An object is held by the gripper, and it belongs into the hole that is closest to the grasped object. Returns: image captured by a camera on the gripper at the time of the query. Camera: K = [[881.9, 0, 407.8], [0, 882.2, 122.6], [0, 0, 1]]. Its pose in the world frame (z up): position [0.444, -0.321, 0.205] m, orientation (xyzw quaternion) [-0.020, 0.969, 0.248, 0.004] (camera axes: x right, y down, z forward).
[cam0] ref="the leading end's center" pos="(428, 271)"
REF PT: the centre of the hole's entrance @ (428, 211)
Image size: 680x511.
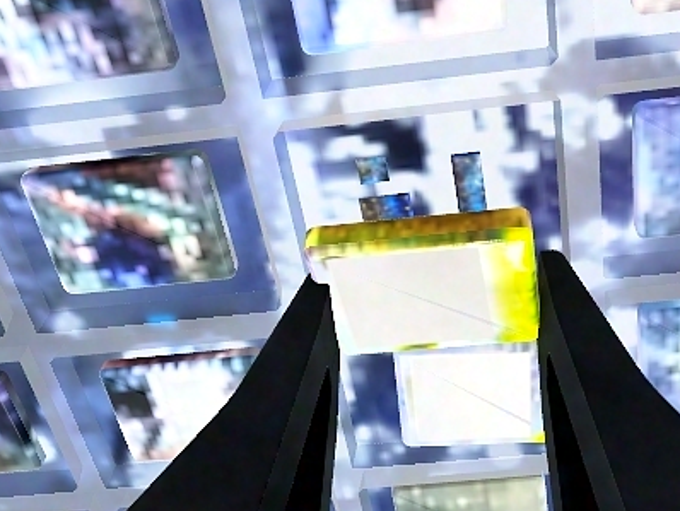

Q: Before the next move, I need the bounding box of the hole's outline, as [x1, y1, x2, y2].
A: [270, 99, 572, 307]

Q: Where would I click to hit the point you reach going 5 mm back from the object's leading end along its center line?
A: (428, 298)

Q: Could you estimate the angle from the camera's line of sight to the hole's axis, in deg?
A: 34

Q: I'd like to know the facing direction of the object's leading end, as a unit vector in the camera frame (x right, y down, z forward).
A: [0.02, -0.66, 0.75]

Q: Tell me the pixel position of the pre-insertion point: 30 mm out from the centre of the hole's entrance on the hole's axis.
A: (428, 333)

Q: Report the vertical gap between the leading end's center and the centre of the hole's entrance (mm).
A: 16.5

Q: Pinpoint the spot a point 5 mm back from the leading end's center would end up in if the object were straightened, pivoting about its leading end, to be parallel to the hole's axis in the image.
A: (428, 292)

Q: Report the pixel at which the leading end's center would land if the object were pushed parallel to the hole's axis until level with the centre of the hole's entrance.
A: (427, 210)

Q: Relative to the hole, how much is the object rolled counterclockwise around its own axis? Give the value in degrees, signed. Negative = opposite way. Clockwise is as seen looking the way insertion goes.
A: 1

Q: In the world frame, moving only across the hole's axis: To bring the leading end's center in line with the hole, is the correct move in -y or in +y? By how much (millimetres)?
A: 0.2 mm +y

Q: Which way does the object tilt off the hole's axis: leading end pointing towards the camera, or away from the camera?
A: towards

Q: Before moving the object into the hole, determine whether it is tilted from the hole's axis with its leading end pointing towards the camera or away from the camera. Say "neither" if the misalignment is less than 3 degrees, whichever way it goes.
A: towards

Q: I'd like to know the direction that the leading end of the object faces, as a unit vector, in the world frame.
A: [0.01, -0.22, -0.98]

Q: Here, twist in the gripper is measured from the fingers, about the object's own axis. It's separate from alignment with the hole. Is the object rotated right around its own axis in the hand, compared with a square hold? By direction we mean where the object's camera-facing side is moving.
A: no

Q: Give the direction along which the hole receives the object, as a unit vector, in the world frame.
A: [0.00, 0.00, -1.00]

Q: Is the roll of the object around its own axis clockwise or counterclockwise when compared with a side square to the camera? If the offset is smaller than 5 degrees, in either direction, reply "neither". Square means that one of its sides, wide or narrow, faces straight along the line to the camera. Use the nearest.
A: counterclockwise

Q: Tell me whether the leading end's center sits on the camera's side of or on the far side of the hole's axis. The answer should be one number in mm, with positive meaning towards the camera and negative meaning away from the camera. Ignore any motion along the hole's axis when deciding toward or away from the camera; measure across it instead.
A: 0.2
